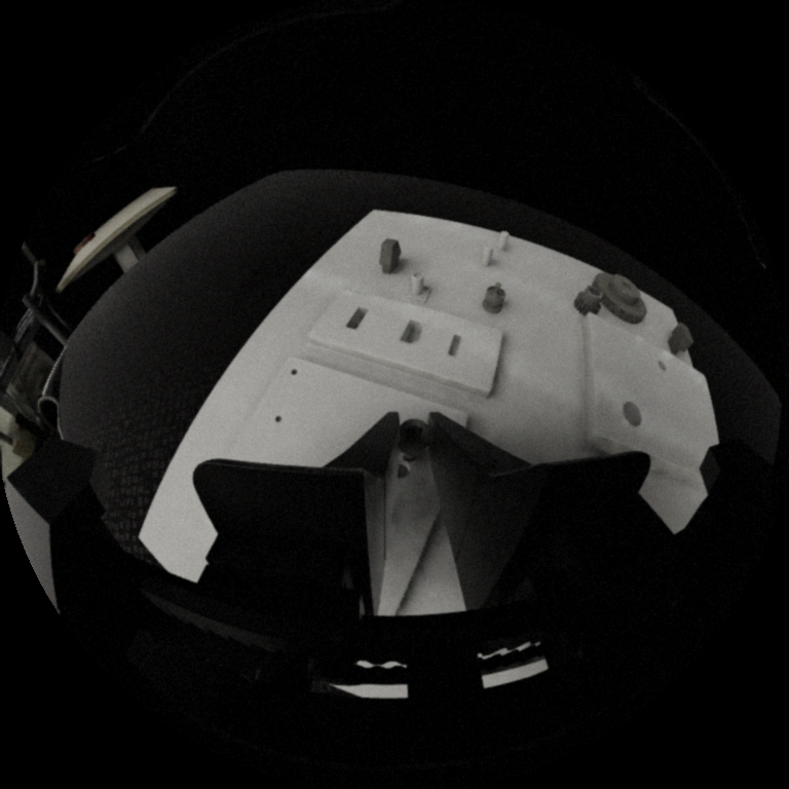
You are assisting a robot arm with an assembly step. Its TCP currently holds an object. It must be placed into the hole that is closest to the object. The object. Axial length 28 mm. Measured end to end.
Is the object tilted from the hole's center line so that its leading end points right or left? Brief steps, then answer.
Leading end at (408, 453)
20 mm back along its center line: (412, 440)
If it were straight, that would be at (409, 439)
The difference has a component of 3.0 px right
At about 2.49 px/mm, that's 3.0 / 2.49 = 1.2 mm
Its tail end leans asin(1.2 / 20) = 3° that way, so its leading end points left
=> left
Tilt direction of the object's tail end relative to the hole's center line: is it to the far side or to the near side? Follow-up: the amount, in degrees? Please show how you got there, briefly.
If it were straight, the object would be seen about 17° from end-on
It's seen about 16° from end-on
Its tail end leans 17 - 16 = 1° to the near side, so its leading end points to the far side
=> near side, 1°
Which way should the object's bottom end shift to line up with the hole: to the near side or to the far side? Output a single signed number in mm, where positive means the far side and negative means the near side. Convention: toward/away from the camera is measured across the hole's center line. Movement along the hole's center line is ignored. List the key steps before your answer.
Leading end at (408, 453), hole at (399, 468)
Gap along the axis ≈ 1.0 mm
Pushed straight in, it lands at (408, 454)
Its miss has a component of 14.3 px to the far side
Scale that way ≈ 2.04 px/mm
Offset = 14.3 / 2.04 = 7.0 mm
=> -7.0
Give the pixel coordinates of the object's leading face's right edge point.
(417, 453)
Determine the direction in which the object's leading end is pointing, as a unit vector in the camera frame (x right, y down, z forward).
[-0.03, 0.46, 0.89]
